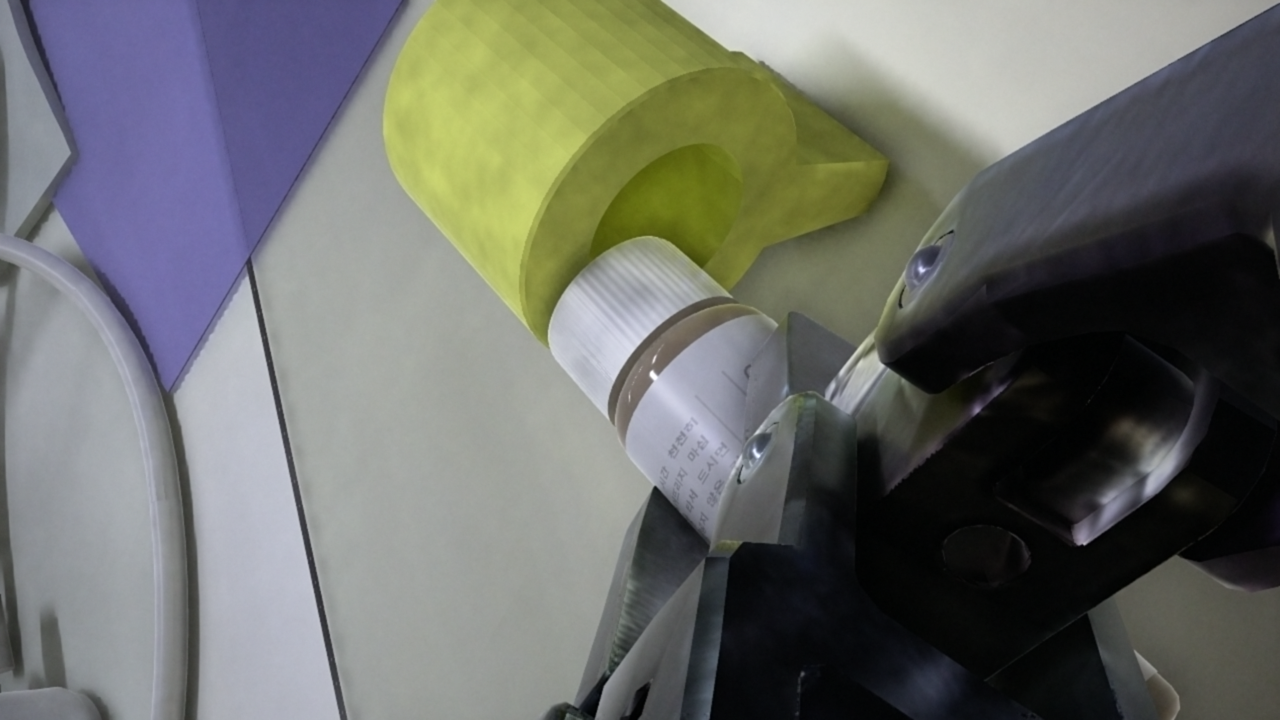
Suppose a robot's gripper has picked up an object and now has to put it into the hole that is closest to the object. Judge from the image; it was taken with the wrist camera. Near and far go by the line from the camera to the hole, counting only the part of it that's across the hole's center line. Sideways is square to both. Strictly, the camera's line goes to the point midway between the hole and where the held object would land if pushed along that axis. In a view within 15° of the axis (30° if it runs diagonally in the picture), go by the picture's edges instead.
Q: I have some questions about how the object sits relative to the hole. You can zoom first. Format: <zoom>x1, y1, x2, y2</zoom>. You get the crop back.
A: <zoom>380, 0, 920, 540</zoom>
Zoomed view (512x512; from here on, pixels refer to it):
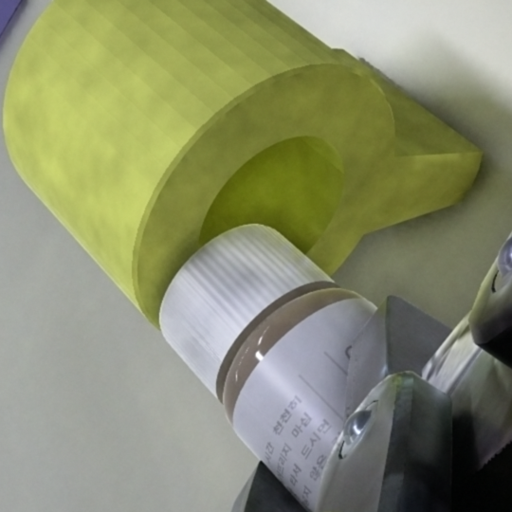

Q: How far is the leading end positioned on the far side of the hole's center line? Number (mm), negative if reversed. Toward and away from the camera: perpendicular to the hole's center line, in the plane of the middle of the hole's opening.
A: -0.2

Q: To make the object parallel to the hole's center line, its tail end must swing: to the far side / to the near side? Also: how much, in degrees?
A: near side, 3.6°

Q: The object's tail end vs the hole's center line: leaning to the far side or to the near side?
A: far side

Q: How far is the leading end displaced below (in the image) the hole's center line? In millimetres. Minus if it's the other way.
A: 11.6
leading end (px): (220, 284)
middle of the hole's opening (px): (273, 215)
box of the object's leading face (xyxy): [156, 221, 281, 344]
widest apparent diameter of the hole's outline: 182 px
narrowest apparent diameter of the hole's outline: 107 px
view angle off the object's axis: 58.2°
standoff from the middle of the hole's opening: 1.7 mm
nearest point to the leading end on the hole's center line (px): (281, 222)
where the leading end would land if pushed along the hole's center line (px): (213, 277)
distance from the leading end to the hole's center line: 11.6 mm
